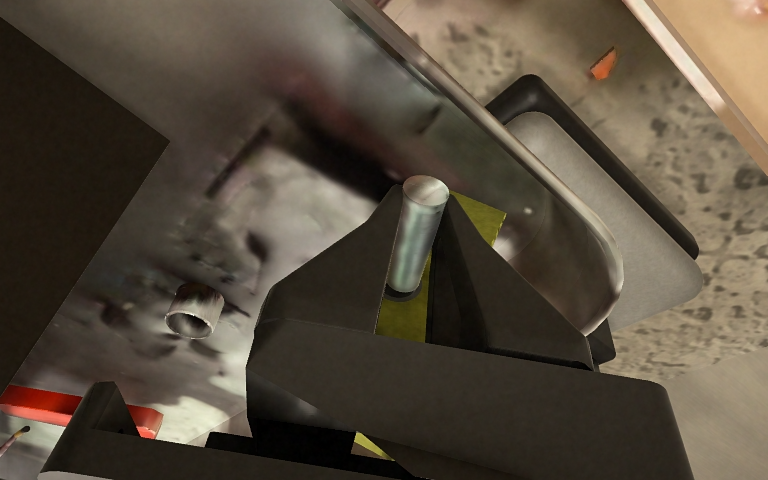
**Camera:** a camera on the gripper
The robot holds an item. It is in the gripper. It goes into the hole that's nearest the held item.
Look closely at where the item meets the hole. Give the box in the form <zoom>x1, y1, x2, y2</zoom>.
<zoom>320, 180, 480, 340</zoom>
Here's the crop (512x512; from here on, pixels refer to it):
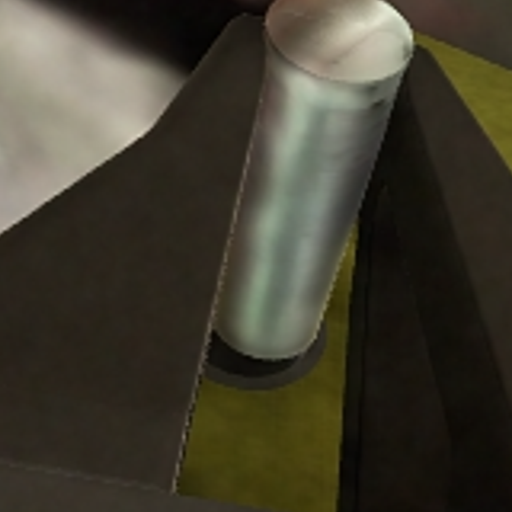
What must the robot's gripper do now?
Move the item 1.7 mm left. Then guide it straight in.
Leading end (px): (263, 319)
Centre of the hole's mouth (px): (246, 323)
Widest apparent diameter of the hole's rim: 131 px
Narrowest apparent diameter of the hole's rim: 100 px
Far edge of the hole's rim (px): (258, 276)
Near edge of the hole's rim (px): (233, 374)
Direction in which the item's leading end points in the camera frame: [-0.15, 0.70, 0.70]
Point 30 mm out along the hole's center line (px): (294, 127)
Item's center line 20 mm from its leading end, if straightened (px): (296, 192)
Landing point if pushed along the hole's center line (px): (260, 331)
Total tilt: 1 deg
